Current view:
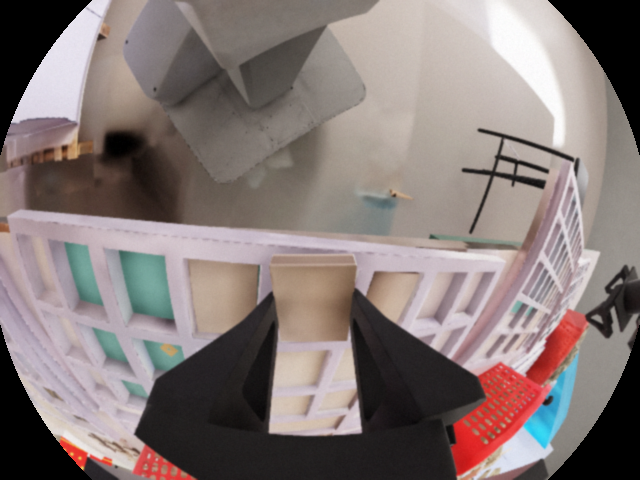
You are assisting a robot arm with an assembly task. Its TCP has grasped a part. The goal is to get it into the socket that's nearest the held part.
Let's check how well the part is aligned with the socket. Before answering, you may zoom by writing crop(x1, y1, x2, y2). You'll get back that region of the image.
crop(180, 160, 390, 370)
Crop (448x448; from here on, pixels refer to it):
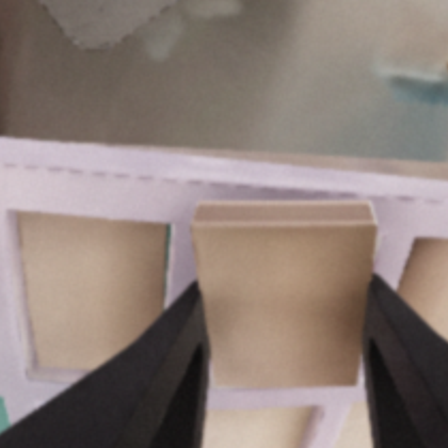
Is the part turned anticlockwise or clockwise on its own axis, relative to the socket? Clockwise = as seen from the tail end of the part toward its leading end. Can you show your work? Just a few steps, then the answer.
Across its leading end, its midline runs from [208, 291] to [361, 290]
Matched to the socket, that would run from [208, 279] to [358, 301]
So it's rolled about 12° anticlockwise
Answer: anticlockwise
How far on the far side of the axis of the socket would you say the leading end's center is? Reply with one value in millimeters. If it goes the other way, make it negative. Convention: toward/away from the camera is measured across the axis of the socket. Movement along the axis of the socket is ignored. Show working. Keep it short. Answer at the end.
Leading end at [285, 291], socket at [290, 320]
Gap along the axis ≈ 6.9 mm
Pushed straight in, it lands at [279, 275]
Its miss has a component of 45.8 px nearer to the camera
Scale that way ≈ 2.86 px/mm
Offset = 45.8 / 2.86 = 16.0 mm
Answer: -16.0
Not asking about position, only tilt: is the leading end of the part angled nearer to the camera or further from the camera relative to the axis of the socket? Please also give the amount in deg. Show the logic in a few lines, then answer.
Leading end at [285, 291]
10 mm back along its center line: [285, 320]
If it were straight, that would be at [294, 317]
The difference has a component of 0.3 px further from the camera
At about 3.2 px/mm, that's 0.3 / 3.2 = 0.1 mm
Its tail end leans asin(0.1 / 10) = 1° that way, so its leading end points nearer to the camera
Answer: nearer, 1 degree
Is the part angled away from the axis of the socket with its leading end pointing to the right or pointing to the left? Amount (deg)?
right, 13 degrees
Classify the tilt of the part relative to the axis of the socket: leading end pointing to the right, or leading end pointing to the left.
right
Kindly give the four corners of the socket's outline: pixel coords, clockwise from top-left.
[231, 227], [384, 235], [333, 386], [207, 390]
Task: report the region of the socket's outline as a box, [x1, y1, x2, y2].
[207, 227, 384, 390]
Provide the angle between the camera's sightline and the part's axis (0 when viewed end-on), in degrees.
42 degrees
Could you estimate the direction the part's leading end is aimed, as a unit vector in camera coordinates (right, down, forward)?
[-0.02, -0.46, 0.89]
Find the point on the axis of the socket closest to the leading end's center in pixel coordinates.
[296, 336]
